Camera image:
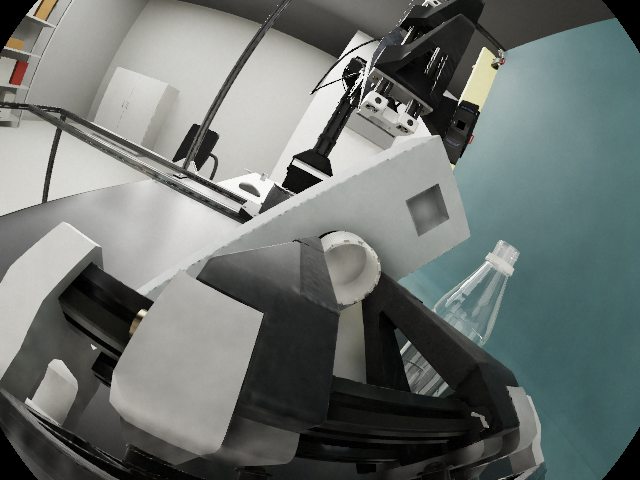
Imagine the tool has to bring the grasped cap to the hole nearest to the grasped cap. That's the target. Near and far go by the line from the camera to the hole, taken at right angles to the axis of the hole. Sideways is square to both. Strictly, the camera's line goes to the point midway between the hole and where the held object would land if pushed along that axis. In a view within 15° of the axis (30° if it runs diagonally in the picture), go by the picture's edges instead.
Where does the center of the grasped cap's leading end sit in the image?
(339, 259)
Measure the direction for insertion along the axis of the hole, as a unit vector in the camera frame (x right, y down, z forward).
[-0.12, -0.30, 0.95]
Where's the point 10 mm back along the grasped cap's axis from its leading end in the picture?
(343, 267)
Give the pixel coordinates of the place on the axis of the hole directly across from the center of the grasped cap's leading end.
(337, 261)
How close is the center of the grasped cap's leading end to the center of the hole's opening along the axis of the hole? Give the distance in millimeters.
2.6 mm
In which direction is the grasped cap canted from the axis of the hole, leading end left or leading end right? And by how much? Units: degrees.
1° left
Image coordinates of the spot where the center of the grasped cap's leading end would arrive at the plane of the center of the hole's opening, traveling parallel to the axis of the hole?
(338, 257)
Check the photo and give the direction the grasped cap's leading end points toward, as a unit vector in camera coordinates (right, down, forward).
[-0.13, -0.29, 0.95]
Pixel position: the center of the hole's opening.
(336, 259)
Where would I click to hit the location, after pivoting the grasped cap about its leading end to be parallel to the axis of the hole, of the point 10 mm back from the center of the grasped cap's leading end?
(343, 267)
